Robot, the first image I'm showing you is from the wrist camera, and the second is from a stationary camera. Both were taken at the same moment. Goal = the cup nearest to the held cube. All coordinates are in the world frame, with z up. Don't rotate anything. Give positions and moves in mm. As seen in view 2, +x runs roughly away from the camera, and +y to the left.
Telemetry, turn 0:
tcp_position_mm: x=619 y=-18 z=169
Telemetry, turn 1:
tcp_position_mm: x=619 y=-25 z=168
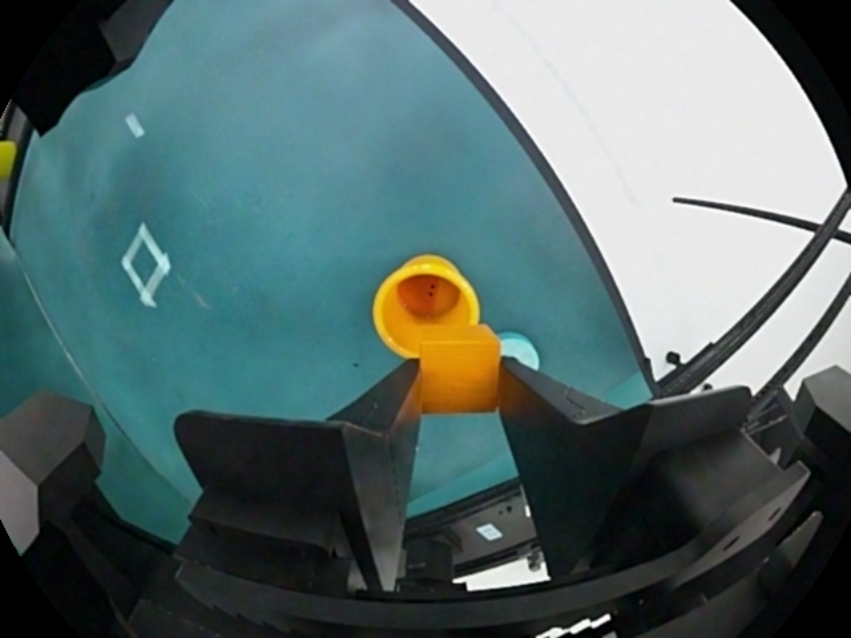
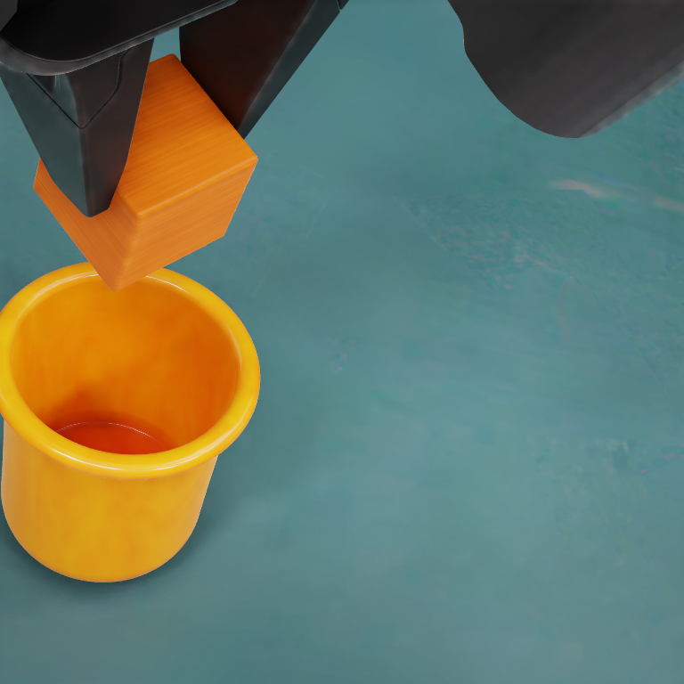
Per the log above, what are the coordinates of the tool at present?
x=619 y=-25 z=168

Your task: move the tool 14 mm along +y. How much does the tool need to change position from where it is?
x=0 y=14 z=0
